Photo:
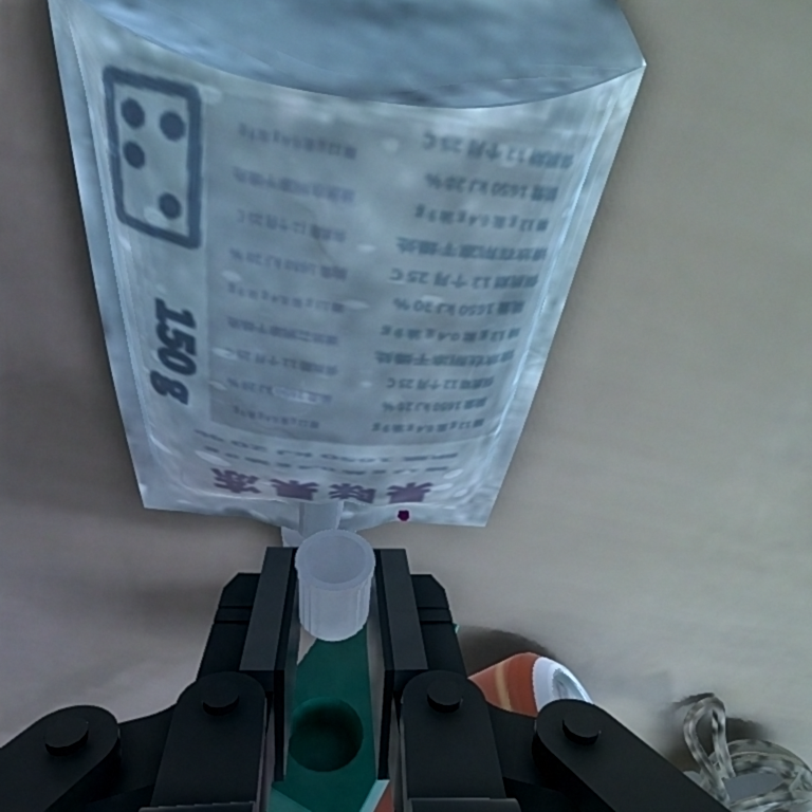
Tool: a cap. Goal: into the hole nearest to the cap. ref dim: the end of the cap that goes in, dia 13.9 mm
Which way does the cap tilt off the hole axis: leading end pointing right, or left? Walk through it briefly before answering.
Leading end at x=333, y=615
10 mm back along its center line: x=334, y=582
If it were straight, that would be at x=338, y=581
The difference has a component of 3.3 px left
At about 5.18 px/mm, that's 3.3 / 5.18 = 0.6 mm
Its rear end leans asin(0.6 / 10) = 3° that way, so its leading end points right
So: right
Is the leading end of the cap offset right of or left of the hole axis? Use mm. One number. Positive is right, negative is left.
-1.6
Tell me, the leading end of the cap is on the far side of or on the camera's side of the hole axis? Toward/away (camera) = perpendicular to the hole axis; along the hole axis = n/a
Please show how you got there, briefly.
Leading end at x=333, y=615, hole at x=324, y=732
Gap along the axis ≈ 24.4 mm
Pushed straight in, it lands at x=323, y=685
Its miss has a component of 47.0 px away from the camera
Scale that way ≈ 4.35 px/mm
Offset = 47.0 / 4.35 = 10.8 mm
So: far side
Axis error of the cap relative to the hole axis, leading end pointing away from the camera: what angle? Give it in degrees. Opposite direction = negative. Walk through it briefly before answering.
If it were straight, the cap would be seen about 38° from end-on
It's seen about 36° from end-on
Its rear end leans 38 - 36 = 2° towards the camera, so its leading end points away from the camera
So: 2
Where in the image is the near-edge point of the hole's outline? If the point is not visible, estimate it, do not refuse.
x=318, y=772
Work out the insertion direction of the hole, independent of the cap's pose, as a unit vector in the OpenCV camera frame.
[-0.15, 0.81, 0.57]
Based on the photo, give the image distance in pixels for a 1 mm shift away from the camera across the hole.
4.6
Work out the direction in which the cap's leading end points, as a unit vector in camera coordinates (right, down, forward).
[-0.08, 0.80, 0.59]
